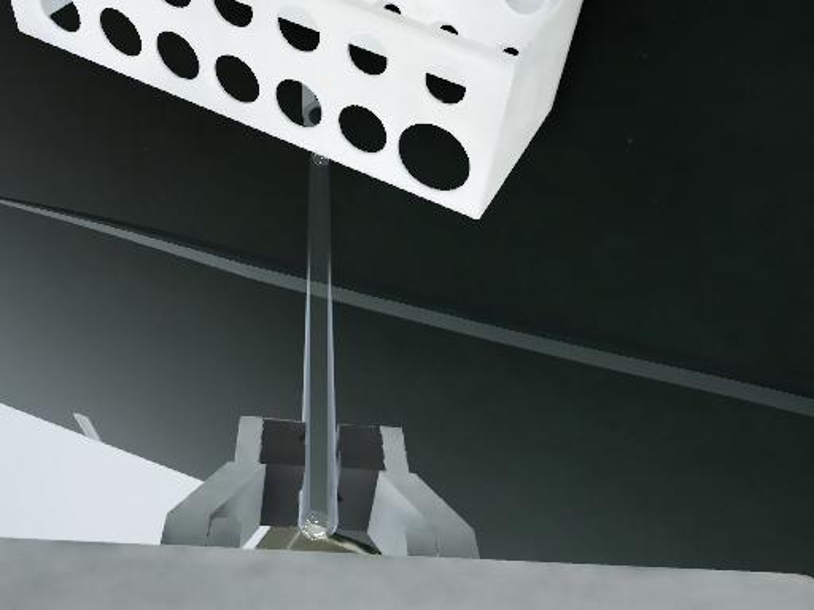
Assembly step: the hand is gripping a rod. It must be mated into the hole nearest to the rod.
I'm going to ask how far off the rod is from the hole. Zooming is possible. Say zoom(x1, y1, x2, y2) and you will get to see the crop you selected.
zoom(210, 70, 370, 230)
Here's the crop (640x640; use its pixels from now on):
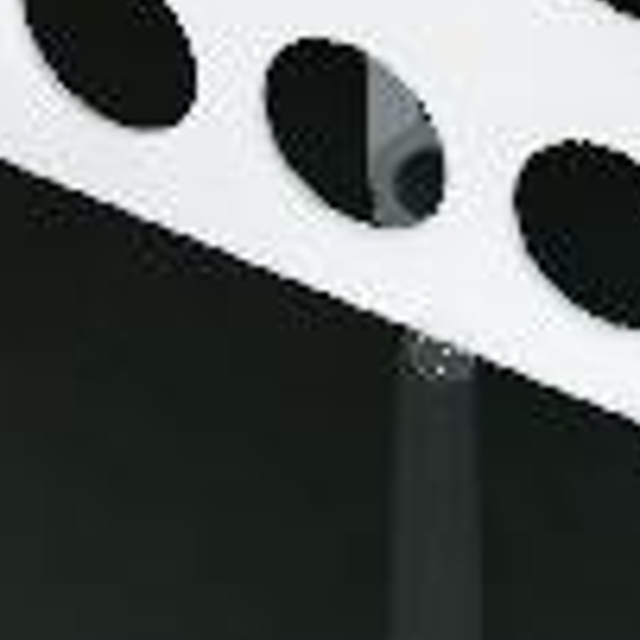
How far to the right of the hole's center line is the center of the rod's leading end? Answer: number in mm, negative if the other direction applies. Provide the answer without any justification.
-0.5
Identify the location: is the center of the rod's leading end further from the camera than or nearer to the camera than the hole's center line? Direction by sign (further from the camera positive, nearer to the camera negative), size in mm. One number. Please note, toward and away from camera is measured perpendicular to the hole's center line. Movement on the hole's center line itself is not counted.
-0.2
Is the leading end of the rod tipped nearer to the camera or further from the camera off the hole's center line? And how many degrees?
1° nearer
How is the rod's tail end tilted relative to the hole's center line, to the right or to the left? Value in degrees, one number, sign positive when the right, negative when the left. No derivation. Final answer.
-1
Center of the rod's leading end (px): (437, 343)
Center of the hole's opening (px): (431, 185)
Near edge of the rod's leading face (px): (435, 311)
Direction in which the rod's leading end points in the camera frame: [-0.09, -0.53, 0.84]
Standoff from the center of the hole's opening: 51.1 mm
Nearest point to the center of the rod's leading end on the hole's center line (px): (441, 345)
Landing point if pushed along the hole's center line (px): (427, 183)
